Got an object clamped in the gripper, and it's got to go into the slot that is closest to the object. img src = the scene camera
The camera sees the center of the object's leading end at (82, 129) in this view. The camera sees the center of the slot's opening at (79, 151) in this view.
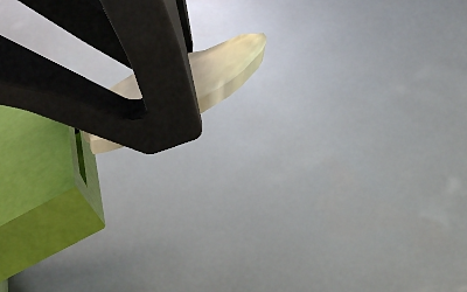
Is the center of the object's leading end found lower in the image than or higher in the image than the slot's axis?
Higher
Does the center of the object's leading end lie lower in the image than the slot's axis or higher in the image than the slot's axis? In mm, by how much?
Higher, 4.2 mm
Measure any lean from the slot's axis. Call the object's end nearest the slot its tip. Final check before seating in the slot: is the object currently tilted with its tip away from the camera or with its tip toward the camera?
It is tilted with its tip 10° away from the camera.
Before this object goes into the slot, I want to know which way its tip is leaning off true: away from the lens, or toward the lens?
Away from the lens
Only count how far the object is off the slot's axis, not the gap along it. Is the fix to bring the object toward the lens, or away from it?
Toward the lens, 4.2 mm.
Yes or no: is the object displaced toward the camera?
No
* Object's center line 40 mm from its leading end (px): (234, 62)
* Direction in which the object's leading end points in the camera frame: [-0.86, 0.33, 0.38]
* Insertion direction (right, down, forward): [-0.87, 0.44, 0.22]
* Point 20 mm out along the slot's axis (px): (154, 110)
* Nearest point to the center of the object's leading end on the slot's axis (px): (87, 147)
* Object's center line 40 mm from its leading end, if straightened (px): (232, 47)
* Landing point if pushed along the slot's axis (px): (74, 133)
